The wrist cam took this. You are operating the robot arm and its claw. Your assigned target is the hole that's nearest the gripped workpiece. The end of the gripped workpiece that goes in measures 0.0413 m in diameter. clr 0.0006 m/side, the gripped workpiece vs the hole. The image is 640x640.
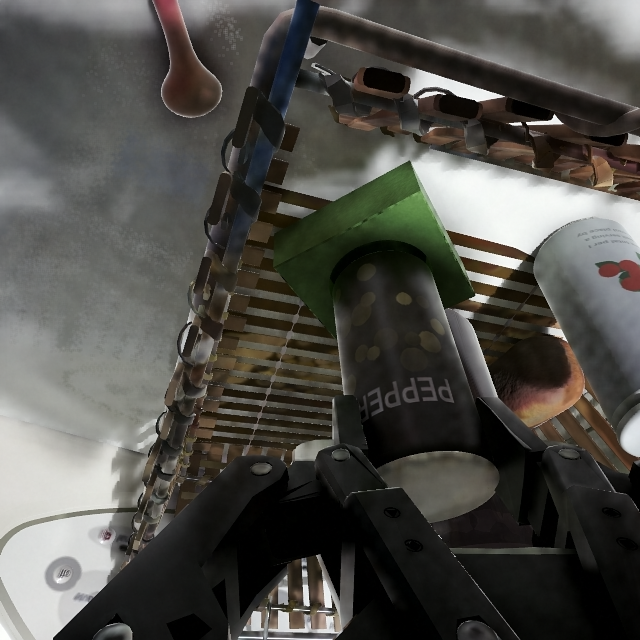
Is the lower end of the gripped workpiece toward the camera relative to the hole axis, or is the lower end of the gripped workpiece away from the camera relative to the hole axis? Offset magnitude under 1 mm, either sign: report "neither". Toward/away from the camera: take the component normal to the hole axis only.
Away
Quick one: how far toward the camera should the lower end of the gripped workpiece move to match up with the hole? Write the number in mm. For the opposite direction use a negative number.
2.0
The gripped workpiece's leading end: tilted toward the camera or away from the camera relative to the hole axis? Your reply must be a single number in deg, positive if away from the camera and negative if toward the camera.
-1
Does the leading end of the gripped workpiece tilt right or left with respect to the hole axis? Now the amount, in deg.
Left, 1 degree
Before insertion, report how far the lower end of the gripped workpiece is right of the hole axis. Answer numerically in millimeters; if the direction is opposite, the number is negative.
0.1
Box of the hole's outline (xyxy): [328, 240, 432, 319]
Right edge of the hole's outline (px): [432, 271]
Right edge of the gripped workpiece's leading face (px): [431, 276]
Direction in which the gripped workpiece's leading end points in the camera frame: [-0.07, -0.71, 0.71]
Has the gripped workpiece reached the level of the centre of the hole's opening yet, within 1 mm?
Yes
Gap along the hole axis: 0.9 mm
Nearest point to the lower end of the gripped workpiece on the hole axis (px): [380, 283]
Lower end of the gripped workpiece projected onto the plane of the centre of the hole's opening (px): [381, 285]
